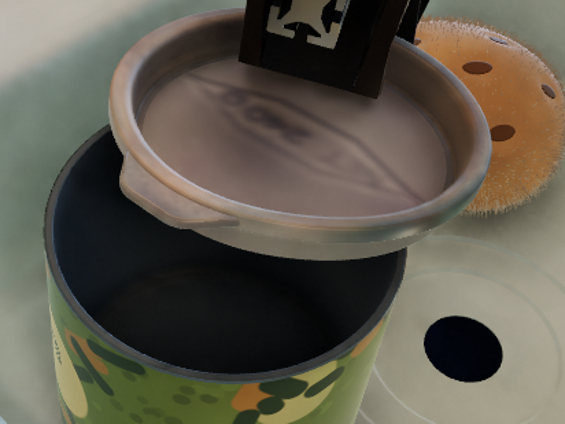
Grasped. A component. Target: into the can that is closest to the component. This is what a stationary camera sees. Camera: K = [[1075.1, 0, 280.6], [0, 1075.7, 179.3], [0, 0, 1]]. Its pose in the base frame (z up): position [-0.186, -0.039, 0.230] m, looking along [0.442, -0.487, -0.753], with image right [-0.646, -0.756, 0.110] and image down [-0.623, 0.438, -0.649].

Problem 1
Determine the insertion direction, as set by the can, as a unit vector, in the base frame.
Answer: [0.00, 0.00, -1.00]

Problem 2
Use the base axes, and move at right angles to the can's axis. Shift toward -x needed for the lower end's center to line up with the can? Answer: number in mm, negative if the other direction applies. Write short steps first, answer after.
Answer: Move to the right ≈ -9.3 mm, along [-0.72, -0.69, 0.00]
Move away from the viewer ≈ -10.2 mm, along [0.69, -0.72, 0.00]
x: -9.3 × -0.72 + -10.2 × 0.69 = -0.3 mm
So: 0.3

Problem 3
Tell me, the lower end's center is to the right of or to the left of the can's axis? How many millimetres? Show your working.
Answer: Lower end at (293, 148), can at (228, 222)
Gap along the axis ≈ 10.4 mm
Pushed straight in, it lands at (286, 186)
Its miss has a component of 52.6 px to the right
Scale that way ≈ 5.64 px/mm
Offset = 52.6 / 5.64 = 9.3 mm
So: Right, 9.3 mm

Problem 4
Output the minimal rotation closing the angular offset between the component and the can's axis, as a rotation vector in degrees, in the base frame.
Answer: [-9, -7, 0]

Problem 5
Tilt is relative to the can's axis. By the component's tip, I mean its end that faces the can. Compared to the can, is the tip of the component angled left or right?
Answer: Left.

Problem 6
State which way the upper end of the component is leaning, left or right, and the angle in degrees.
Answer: Right, 2 degrees

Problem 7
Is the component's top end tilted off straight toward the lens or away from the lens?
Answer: Away from the lens, 11 degrees.

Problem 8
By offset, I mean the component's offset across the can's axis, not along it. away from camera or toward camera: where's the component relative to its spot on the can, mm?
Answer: away from camera, 10.2 mm

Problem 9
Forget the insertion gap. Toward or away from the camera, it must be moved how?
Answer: Toward the camera
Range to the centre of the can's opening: 18.8 cm
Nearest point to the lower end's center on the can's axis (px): (232, 184)
